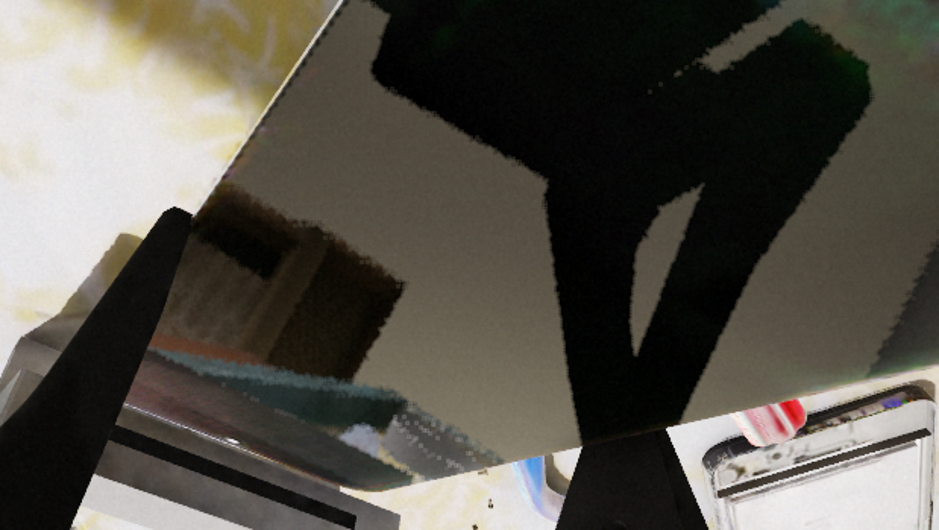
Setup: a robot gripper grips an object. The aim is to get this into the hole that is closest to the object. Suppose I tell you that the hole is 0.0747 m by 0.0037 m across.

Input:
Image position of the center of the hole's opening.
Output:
[227, 475]
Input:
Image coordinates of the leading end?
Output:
[228, 439]
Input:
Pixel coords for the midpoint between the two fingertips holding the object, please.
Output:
[415, 334]
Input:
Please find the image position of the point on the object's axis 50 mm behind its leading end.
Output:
[313, 395]
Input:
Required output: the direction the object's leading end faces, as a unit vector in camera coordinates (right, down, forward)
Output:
[-0.44, 0.40, 0.80]
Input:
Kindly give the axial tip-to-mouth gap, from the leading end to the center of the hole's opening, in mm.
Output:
7.5 mm
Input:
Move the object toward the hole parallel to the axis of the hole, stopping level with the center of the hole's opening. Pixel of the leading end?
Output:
[214, 446]
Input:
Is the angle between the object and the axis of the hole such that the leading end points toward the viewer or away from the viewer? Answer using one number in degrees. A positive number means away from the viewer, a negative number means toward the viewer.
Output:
9
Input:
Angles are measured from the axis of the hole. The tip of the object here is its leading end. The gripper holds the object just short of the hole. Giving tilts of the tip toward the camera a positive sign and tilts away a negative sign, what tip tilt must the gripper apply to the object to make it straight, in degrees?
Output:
+9°
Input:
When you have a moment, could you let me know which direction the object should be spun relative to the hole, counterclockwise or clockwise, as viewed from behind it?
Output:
Counterclockwise
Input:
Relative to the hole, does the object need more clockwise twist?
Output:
No.
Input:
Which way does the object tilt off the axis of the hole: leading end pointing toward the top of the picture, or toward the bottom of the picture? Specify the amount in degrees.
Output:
0 degrees
